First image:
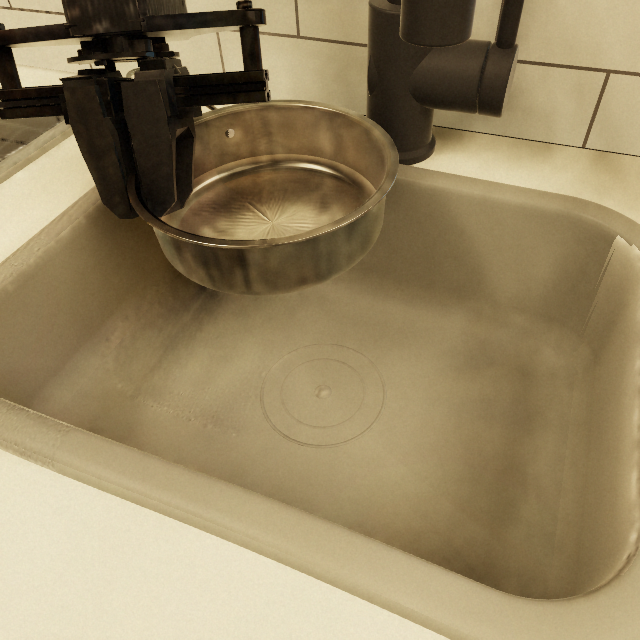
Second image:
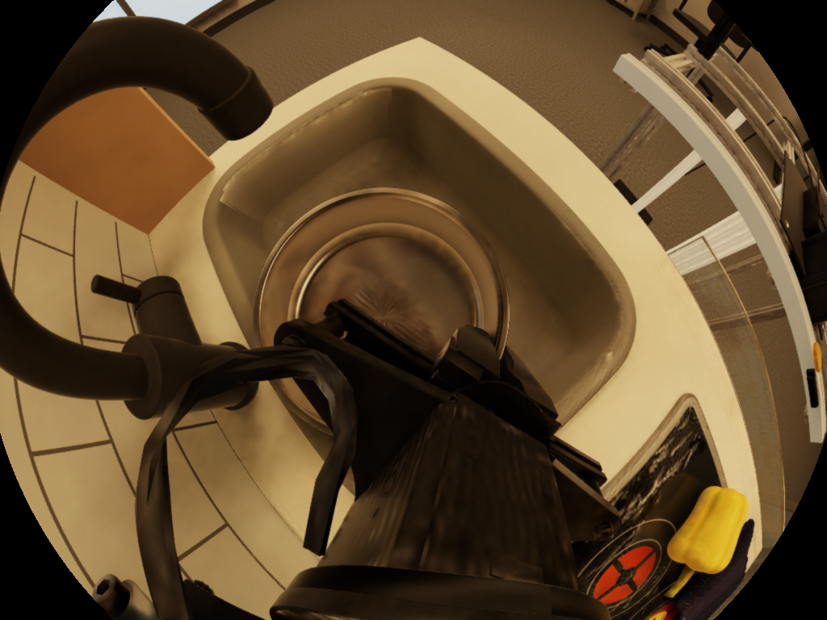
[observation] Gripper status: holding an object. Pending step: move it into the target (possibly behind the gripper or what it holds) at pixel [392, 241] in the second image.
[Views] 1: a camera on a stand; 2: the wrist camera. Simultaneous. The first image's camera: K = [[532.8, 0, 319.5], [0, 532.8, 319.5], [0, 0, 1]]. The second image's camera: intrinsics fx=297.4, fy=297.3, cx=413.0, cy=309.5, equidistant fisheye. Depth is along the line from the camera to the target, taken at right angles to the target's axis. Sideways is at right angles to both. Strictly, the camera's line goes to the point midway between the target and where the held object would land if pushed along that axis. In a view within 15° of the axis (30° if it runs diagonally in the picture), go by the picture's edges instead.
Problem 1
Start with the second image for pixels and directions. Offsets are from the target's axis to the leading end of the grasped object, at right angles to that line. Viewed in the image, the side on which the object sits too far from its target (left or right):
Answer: Left
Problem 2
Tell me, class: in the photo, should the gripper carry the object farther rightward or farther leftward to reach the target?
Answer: It should carry it farther rightward.
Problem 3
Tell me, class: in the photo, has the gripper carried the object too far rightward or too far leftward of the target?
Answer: It has carried it too far leftward.
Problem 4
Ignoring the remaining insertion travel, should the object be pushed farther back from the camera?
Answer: Yes.
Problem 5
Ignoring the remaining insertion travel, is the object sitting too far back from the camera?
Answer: No.
